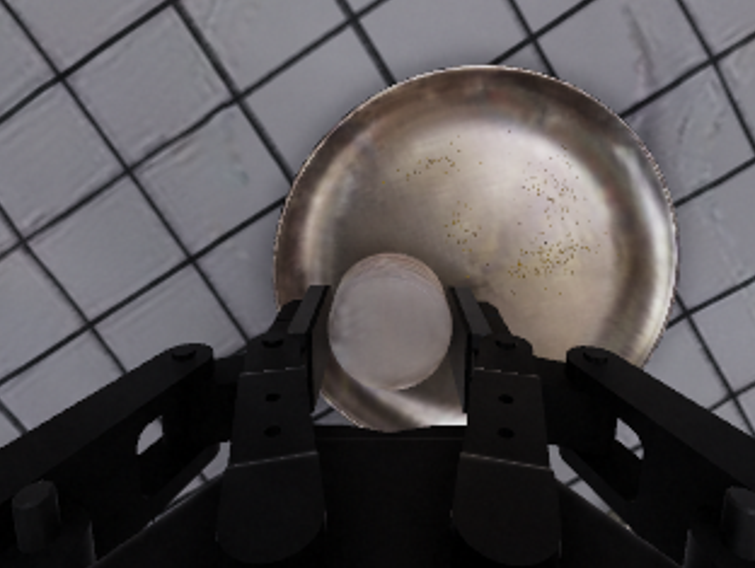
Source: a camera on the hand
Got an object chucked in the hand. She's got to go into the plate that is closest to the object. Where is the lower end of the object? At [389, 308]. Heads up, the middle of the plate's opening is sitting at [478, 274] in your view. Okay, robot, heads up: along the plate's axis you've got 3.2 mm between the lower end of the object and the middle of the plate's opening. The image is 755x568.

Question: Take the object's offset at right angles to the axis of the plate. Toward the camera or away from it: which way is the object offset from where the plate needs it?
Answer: Away
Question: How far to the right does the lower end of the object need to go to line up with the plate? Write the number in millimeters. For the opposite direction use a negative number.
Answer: 32
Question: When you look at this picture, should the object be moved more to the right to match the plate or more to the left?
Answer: right
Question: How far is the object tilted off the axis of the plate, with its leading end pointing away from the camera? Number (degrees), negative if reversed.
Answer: -2.2
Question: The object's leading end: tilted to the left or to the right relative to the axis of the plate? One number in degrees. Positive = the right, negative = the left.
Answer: 1.0
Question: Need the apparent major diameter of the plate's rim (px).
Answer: 396 px
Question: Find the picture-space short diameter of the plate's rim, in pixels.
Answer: 375 px
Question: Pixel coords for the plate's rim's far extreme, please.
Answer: [525, 446]
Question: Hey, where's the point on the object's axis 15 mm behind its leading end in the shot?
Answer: [389, 327]
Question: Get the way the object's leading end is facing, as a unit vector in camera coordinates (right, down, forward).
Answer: [0.01, -0.19, 0.98]
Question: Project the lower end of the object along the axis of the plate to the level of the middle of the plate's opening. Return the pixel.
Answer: [389, 304]
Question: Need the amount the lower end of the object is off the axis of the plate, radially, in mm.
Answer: 32 mm
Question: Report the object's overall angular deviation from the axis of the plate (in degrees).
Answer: 2.4°
